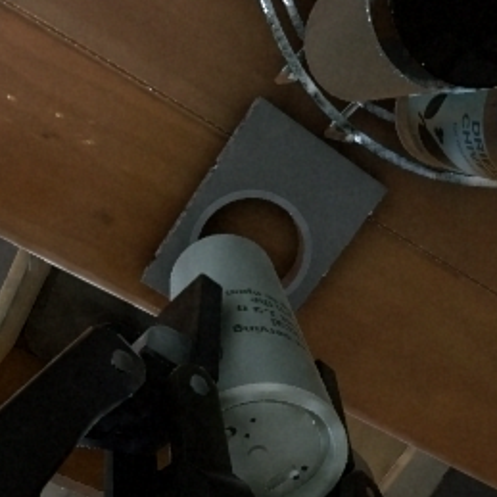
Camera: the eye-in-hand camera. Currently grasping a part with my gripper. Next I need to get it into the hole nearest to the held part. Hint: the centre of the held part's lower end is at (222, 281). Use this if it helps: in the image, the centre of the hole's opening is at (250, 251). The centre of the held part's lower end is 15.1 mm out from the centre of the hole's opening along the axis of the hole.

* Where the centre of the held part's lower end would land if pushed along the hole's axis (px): (220, 270)
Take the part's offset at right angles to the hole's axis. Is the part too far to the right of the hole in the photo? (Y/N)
N
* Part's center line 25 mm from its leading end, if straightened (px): (226, 303)
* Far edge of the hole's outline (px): (264, 300)
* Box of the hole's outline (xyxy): [196, 197, 304, 302]
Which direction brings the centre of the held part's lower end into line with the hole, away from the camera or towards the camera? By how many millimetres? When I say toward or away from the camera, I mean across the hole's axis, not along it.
4 mm towards
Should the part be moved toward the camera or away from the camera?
toward the camera
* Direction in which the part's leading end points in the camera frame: [-0.08, -0.44, 0.89]
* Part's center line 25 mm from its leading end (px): (229, 313)
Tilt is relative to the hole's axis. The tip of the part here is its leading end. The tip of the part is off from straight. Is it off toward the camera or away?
toward
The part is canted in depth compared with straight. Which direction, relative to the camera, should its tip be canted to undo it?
Away from the camera
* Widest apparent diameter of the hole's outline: 109 px
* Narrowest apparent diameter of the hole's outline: 104 px
